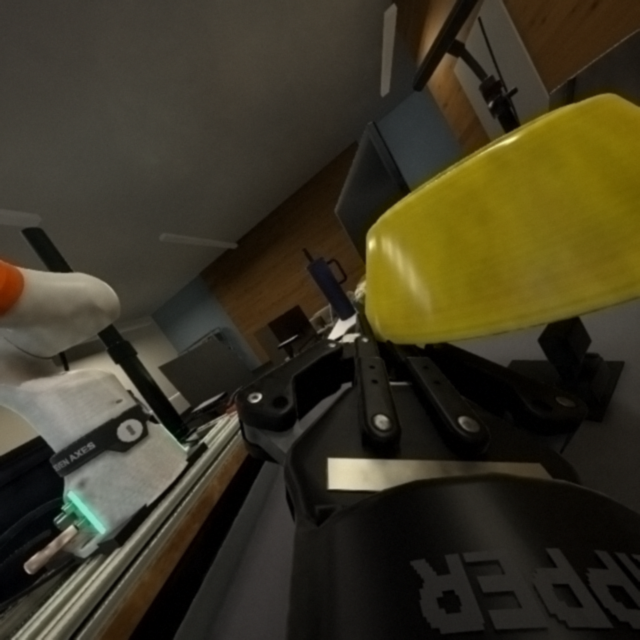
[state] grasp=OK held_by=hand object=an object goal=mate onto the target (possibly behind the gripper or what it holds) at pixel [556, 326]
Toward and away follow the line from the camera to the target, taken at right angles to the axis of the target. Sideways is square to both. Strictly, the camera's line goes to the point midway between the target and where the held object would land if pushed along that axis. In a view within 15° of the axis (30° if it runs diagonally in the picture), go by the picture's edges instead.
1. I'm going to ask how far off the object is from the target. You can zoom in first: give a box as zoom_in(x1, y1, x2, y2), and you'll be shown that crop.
zoom_in(250, 110, 640, 500)
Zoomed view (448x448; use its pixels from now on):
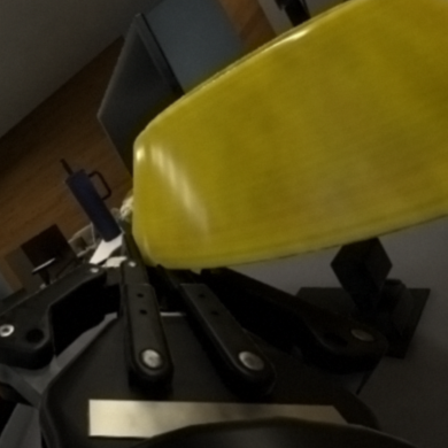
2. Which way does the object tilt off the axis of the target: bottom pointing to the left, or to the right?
left
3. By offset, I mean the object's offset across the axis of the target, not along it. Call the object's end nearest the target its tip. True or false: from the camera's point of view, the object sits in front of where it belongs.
True
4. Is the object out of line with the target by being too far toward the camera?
Yes
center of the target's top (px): (352, 248)
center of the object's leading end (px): (278, 193)
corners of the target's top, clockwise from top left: (345, 237), (377, 233), (360, 261), (328, 263)
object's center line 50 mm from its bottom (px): (247, 108)
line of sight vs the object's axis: 77°
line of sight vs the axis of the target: 62°
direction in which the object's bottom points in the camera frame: [0.43, 0.89, 0.12]
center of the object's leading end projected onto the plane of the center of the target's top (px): (323, 272)
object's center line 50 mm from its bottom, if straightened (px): (235, 115)
